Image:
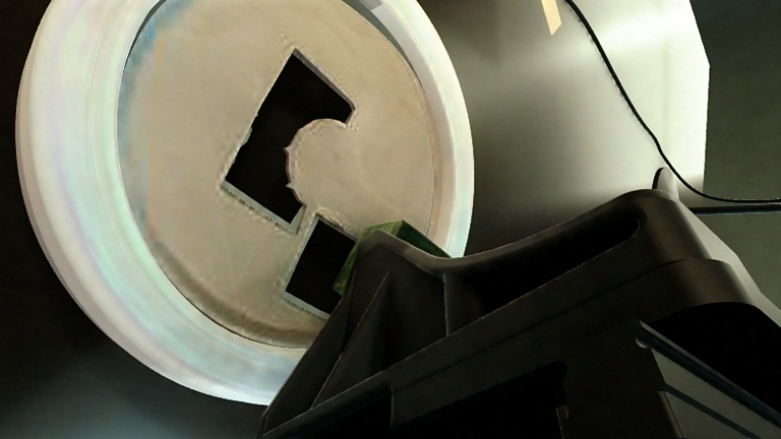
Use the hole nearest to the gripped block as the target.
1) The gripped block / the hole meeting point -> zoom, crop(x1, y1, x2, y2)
crop(230, 110, 520, 400)
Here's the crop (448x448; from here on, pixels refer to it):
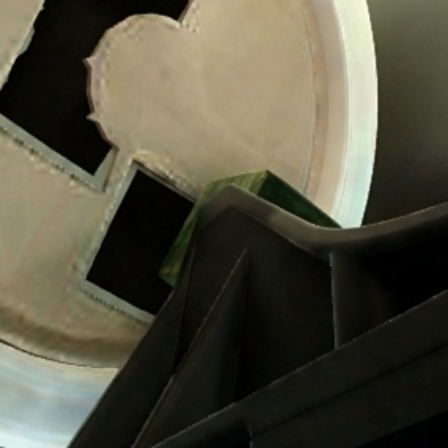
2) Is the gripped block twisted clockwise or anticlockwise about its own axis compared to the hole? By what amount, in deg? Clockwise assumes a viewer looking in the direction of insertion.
7° clockwise
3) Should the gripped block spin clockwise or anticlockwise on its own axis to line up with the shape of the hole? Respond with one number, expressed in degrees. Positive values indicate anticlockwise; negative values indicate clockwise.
7
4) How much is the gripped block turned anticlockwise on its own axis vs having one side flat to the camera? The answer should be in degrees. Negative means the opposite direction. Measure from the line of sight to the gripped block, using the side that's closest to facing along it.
-32
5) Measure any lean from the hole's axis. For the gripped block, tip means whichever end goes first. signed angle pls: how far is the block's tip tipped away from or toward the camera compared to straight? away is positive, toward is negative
+13°
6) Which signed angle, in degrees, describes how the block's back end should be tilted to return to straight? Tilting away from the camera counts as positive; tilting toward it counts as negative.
+13°
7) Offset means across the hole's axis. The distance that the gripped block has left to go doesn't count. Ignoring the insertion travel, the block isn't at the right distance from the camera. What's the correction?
Bring it closer to the camera.
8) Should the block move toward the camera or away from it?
toward
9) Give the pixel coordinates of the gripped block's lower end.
[224, 255]
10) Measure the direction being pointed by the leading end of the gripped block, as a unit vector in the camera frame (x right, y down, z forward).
[-0.53, 0.12, 0.84]
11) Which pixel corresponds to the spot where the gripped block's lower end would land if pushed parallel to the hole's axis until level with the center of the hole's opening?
[214, 254]
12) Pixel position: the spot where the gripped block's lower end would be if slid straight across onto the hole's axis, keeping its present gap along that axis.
[172, 253]
